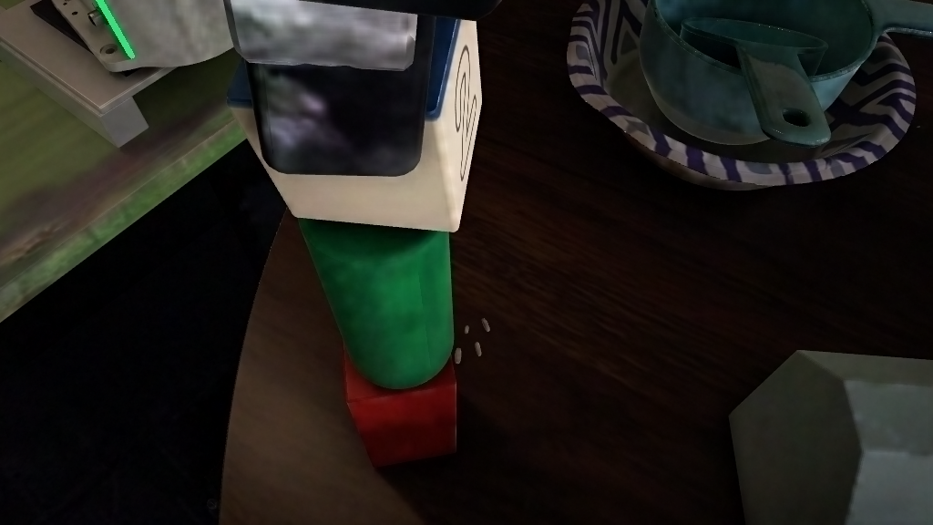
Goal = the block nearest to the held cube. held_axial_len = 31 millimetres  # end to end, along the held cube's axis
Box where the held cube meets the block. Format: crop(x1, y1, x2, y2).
crop(260, 10, 600, 350)
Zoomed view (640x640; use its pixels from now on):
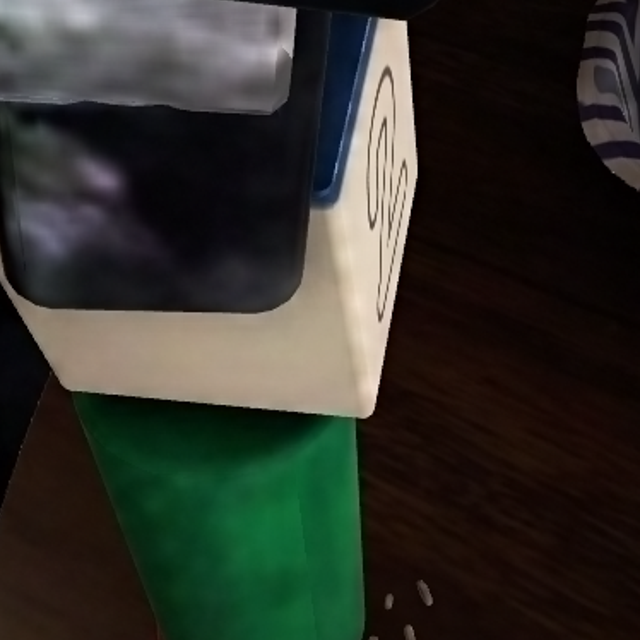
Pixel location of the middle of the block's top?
[211, 355]
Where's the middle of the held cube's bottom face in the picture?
[247, 278]
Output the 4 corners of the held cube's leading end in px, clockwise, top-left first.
[139, 153], [419, 171], [373, 423], [61, 393]
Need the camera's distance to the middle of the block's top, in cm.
12.1 cm
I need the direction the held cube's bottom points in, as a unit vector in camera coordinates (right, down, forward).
[0.08, 0.46, 0.88]
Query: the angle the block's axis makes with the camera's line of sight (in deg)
39.7 deg
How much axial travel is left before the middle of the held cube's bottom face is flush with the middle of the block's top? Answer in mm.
4.9 mm
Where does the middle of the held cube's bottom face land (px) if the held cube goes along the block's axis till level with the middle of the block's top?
[252, 310]
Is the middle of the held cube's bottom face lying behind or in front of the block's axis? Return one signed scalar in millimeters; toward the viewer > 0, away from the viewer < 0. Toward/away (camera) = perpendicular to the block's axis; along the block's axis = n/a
-5.2
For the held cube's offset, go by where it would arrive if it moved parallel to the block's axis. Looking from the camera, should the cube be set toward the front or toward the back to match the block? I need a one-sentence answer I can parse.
It should be set toward the front.
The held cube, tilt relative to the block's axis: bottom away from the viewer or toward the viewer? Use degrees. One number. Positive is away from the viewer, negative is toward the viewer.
4.5
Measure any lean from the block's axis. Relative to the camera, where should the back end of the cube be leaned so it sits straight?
Away from the camera
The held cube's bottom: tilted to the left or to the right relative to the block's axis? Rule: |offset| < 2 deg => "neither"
Right
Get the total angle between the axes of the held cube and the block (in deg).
7.5 deg
